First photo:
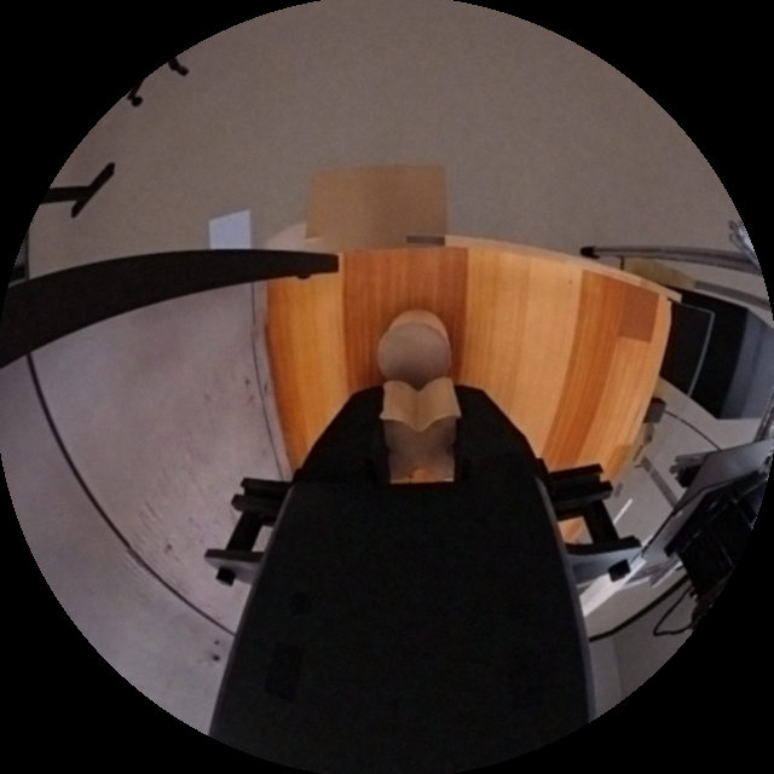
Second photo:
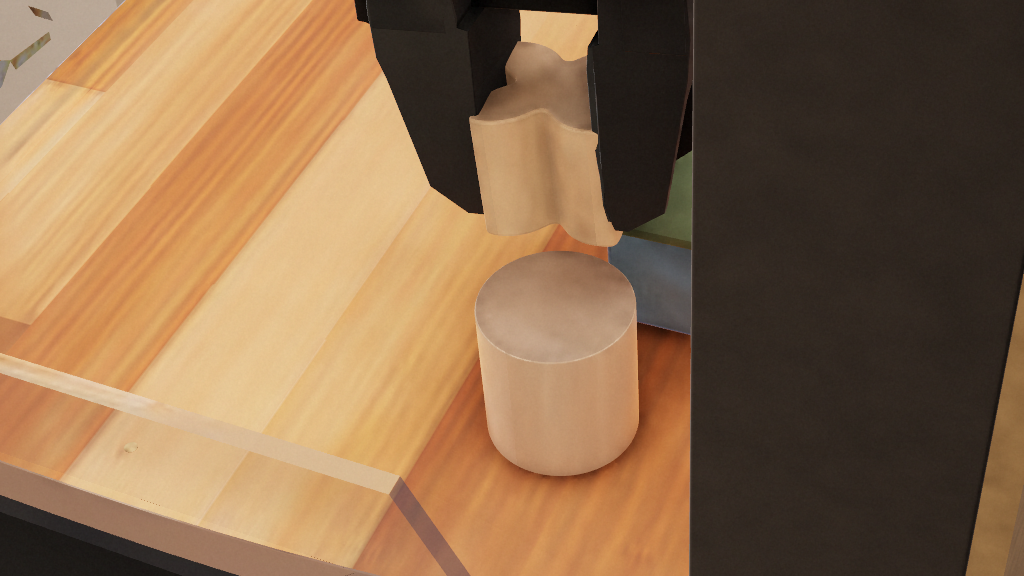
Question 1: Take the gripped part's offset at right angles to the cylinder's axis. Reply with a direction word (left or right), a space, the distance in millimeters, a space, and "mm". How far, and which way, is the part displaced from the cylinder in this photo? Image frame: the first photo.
right 4.6 mm
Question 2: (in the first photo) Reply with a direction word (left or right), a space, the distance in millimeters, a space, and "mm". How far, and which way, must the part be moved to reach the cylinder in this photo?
left 4.6 mm
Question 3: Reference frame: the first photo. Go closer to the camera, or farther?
Closer.
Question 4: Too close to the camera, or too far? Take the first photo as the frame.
Too far.
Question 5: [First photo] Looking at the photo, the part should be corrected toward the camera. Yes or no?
Yes
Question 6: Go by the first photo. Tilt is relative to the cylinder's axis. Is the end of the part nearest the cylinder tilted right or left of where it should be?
left
